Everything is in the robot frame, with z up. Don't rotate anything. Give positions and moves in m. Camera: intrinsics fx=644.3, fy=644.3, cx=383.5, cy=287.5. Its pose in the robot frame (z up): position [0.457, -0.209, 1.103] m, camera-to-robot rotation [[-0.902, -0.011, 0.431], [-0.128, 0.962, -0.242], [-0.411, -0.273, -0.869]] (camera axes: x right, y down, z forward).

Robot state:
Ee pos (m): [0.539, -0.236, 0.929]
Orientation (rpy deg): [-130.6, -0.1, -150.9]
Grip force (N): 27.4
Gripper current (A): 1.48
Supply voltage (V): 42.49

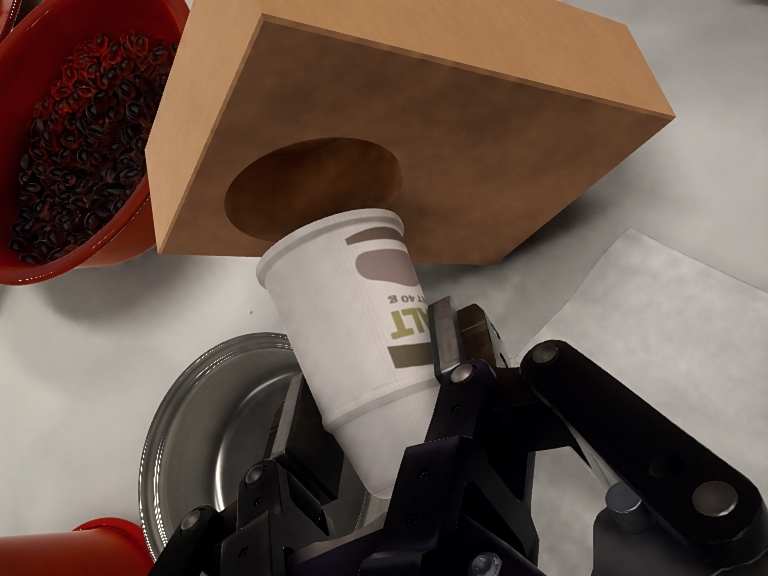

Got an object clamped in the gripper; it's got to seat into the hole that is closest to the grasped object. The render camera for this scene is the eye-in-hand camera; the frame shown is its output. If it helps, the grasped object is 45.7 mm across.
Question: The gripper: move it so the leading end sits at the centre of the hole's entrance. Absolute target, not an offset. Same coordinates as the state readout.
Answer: [0.535, -0.245, 0.946]
